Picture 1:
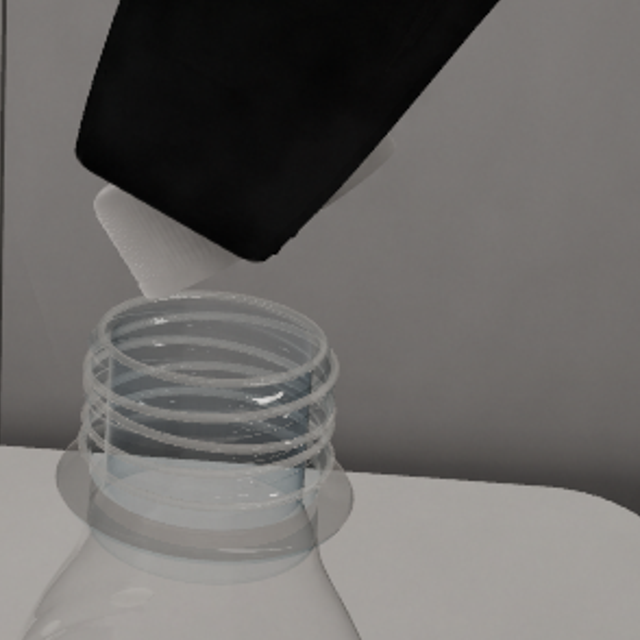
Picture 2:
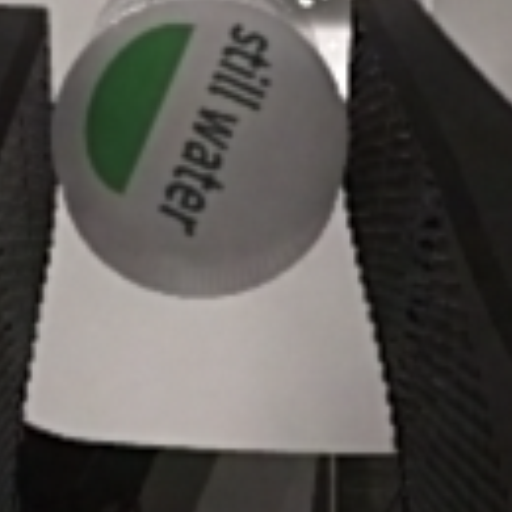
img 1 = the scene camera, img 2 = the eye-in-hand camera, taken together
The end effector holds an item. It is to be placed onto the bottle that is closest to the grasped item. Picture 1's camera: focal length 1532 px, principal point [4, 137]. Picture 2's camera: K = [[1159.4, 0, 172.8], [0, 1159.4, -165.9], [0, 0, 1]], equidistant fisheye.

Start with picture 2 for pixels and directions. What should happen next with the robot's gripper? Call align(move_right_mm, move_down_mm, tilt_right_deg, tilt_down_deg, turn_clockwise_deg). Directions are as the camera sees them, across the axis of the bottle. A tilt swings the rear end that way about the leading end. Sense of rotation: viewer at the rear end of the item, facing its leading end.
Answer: align(-5.8, -5.3, -9, 36, 0)
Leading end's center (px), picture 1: [269, 220]
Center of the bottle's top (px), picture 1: [211, 332]
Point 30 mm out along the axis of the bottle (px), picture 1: [227, 59]
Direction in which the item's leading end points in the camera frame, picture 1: [0.53, 0.85, -0.02]
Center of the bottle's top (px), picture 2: [172, 96]
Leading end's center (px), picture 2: [200, 164]
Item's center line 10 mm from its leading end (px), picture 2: [199, 130]
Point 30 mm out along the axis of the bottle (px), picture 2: [101, 156]
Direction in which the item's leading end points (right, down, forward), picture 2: [0.04, 0.60, 0.80]
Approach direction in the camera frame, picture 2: [0.23, 0.03, 0.97]
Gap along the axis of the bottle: 11 mm
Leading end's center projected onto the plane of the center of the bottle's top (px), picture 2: [219, 141]
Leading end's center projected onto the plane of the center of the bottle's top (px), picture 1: [262, 315]
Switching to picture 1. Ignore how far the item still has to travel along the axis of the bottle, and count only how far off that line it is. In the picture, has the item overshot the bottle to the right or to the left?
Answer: It has overshot to the right.
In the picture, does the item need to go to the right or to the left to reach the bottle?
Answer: It needs to go to the left.
